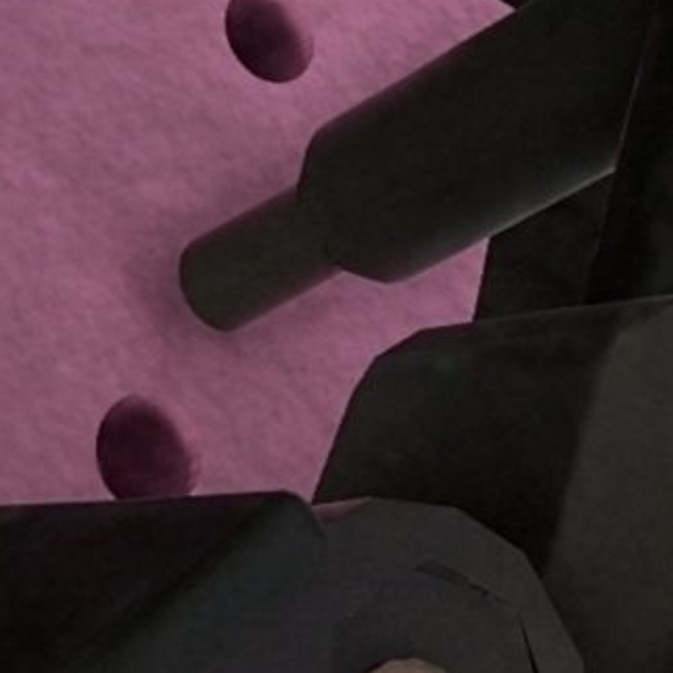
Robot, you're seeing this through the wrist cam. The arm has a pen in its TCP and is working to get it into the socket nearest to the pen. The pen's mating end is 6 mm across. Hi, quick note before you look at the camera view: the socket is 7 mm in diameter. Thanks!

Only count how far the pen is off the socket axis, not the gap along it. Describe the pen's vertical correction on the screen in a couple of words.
Move it down
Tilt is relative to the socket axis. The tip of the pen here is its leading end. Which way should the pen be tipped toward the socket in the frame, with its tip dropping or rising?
rising
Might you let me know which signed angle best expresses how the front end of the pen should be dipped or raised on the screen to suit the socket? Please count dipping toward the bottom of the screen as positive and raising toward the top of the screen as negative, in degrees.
-2°
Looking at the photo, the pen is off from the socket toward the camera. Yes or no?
No
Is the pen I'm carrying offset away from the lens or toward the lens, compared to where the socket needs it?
It's offset away from the lens.
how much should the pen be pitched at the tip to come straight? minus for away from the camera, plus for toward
-8°
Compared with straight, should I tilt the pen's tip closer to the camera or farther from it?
Farther from the camera.
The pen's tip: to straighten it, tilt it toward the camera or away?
Away, by 8°.
